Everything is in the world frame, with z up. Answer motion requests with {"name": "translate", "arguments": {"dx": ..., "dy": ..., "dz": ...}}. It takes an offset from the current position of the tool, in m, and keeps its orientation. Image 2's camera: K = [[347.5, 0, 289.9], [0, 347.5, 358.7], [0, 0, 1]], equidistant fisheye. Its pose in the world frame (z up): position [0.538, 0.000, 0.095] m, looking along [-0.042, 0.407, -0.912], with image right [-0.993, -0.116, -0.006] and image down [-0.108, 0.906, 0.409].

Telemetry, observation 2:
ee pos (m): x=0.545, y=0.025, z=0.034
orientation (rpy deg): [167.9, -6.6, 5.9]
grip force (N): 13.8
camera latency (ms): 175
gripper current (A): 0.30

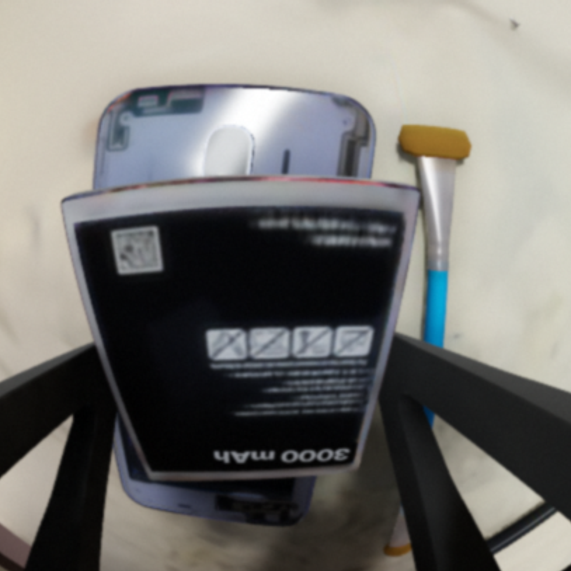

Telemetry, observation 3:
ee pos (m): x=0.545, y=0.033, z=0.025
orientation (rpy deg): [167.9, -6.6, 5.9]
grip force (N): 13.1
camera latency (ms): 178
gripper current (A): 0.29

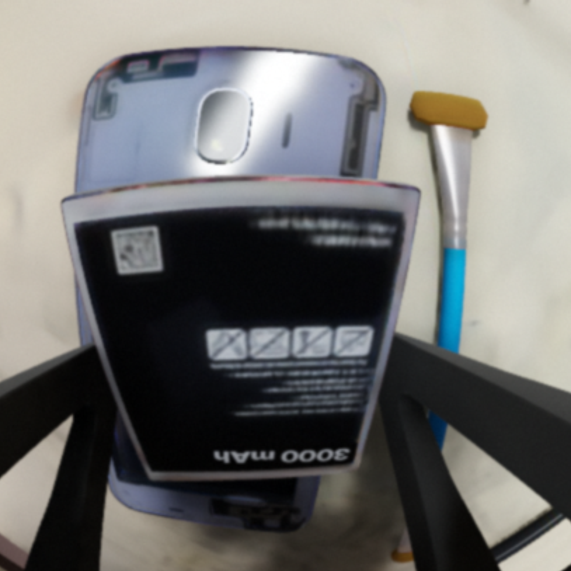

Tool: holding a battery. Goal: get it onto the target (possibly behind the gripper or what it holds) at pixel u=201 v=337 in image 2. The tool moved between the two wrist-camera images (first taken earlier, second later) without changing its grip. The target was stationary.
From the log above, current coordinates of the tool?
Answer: x=0.545, y=0.033, z=0.025
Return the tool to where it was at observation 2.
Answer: {"name": "translate", "arguments": {"dx": 0.000, "dy": -0.008, "dz": 0.009}}
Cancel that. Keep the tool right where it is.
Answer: {"name": "translate", "arguments": {"dx": 0.000, "dy": 0.000, "dz": 0.000}}
